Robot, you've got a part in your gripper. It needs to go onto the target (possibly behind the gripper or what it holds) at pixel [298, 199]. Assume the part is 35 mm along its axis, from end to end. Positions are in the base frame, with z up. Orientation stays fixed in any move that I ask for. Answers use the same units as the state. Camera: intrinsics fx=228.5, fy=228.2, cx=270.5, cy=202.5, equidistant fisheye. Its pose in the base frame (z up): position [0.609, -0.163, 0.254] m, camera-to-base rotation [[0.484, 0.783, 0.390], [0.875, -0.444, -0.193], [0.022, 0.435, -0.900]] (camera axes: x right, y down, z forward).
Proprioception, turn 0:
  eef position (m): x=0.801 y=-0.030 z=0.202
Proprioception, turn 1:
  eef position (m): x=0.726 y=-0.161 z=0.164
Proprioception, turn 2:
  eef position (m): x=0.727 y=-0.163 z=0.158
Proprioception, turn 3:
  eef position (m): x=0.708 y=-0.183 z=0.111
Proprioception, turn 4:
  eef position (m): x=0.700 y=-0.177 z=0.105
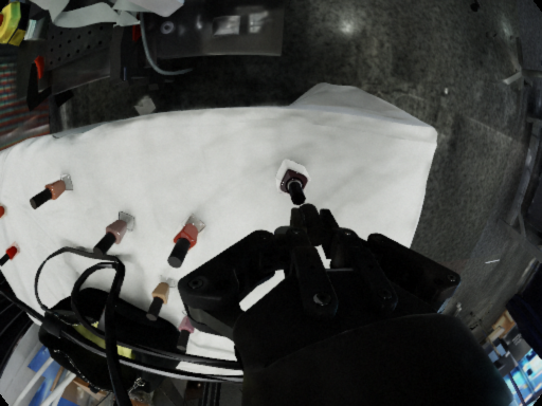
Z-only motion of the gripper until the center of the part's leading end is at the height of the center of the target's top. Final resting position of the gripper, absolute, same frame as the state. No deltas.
x=0.700 y=-0.177 z=0.084
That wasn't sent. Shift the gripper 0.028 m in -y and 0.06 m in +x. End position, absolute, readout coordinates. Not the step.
x=0.760 y=-0.205 z=0.105
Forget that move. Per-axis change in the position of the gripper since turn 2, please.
x=-0.027 y=-0.014 z=-0.053
